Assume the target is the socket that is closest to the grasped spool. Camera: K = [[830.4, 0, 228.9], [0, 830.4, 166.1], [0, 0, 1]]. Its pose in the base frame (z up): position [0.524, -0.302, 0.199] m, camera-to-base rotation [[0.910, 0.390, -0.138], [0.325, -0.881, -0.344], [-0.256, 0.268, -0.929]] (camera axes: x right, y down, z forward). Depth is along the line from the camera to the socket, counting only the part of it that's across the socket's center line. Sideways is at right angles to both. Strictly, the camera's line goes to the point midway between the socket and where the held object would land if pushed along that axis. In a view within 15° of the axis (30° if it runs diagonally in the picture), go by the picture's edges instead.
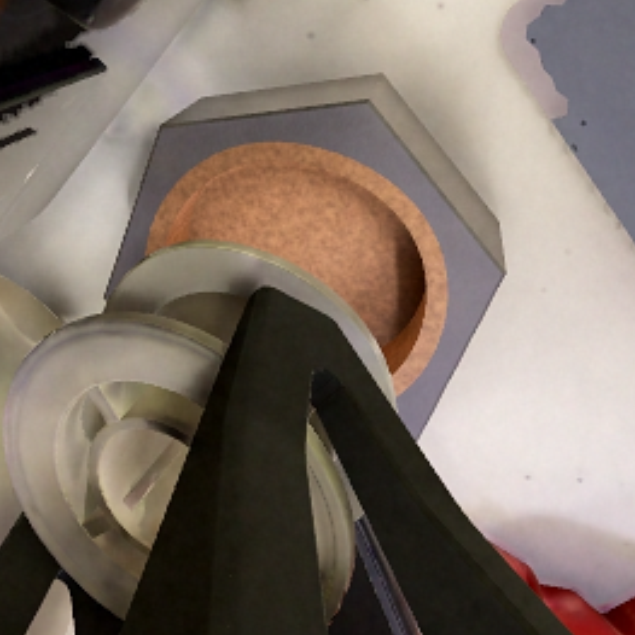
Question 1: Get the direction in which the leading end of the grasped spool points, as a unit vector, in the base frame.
[0.16, 0.05, -0.99]
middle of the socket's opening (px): (289, 287)
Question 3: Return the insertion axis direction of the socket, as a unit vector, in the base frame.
[0.00, 0.00, -1.00]
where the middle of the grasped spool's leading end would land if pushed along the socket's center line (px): (281, 300)
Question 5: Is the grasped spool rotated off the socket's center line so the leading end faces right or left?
right
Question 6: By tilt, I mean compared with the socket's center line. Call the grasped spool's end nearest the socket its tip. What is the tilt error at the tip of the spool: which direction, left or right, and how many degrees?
Right, 9°
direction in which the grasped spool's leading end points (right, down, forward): [0.42, -0.25, 0.87]
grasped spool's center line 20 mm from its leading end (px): (186, 451)
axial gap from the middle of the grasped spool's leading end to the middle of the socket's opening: 39 mm
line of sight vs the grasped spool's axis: 38°
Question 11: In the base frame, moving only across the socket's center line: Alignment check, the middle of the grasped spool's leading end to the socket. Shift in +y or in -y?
+y
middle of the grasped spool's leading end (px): (238, 390)
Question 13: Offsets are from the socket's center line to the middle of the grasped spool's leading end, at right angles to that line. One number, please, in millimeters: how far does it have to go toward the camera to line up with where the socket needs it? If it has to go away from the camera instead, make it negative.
+4 mm
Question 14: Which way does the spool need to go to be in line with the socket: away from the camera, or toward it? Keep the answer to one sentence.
It needs to go toward the camera.
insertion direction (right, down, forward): [0.26, -0.27, 0.93]
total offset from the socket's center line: 4 mm
